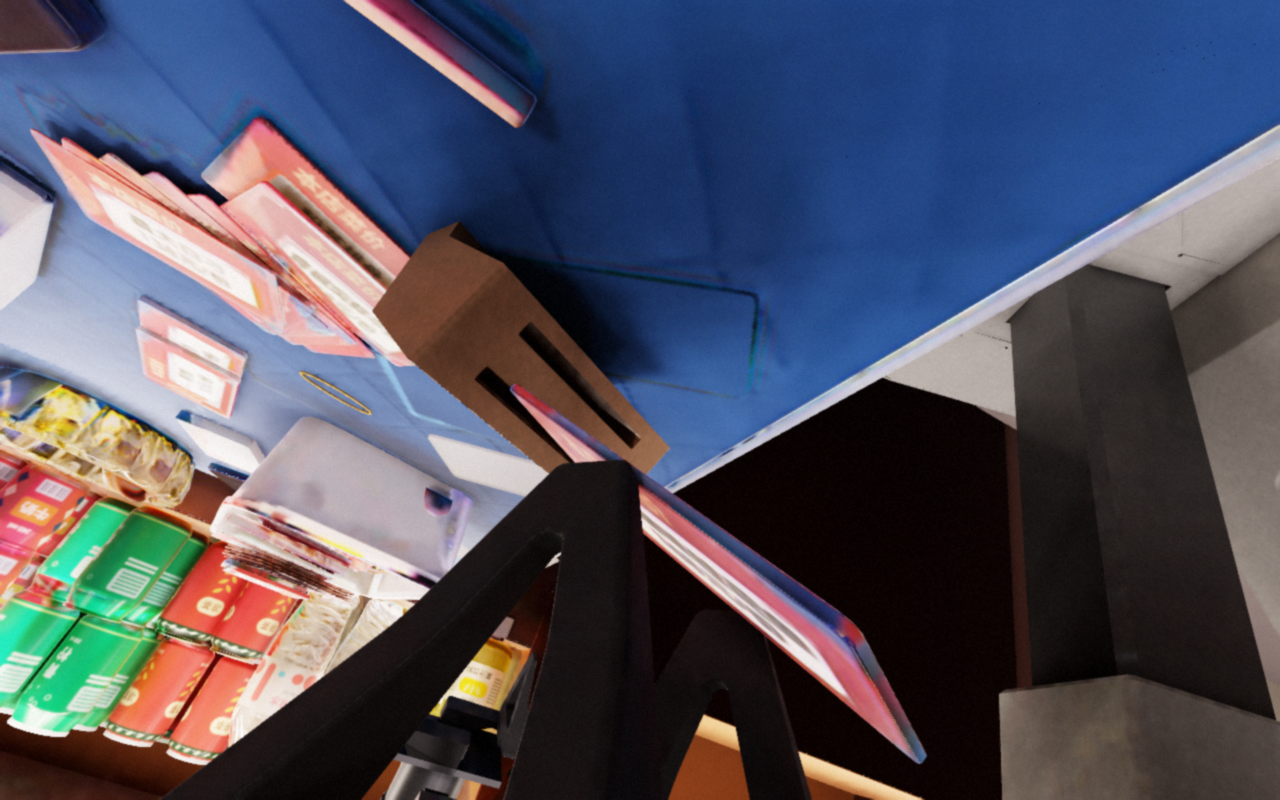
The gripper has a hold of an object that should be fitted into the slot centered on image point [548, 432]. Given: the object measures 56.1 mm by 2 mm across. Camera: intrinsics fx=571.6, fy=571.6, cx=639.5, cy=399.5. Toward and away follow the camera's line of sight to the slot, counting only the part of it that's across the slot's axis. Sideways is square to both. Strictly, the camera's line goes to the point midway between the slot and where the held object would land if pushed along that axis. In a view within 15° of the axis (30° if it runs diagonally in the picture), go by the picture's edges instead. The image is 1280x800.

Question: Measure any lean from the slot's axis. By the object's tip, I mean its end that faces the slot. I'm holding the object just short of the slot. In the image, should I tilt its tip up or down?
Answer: Up
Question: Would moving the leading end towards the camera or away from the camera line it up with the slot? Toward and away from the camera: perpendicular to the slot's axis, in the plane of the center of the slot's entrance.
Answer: away
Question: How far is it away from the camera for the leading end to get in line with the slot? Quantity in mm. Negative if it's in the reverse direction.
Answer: 9.0
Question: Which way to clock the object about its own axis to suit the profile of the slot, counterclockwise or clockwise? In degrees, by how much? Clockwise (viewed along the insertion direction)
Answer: counterclockwise, 5°
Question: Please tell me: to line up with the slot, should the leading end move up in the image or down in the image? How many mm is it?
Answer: down, 0.4 mm
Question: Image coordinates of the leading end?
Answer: (574, 456)
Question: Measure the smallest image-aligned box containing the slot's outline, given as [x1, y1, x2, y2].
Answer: [473, 365, 607, 487]
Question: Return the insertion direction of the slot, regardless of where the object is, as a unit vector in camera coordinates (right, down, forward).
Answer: [-0.54, -0.36, 0.76]
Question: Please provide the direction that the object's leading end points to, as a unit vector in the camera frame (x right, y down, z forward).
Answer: [-0.58, -0.32, 0.75]
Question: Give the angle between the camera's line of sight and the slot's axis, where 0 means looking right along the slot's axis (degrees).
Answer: 35°
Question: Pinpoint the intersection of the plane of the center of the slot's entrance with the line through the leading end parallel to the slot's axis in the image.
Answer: (530, 414)
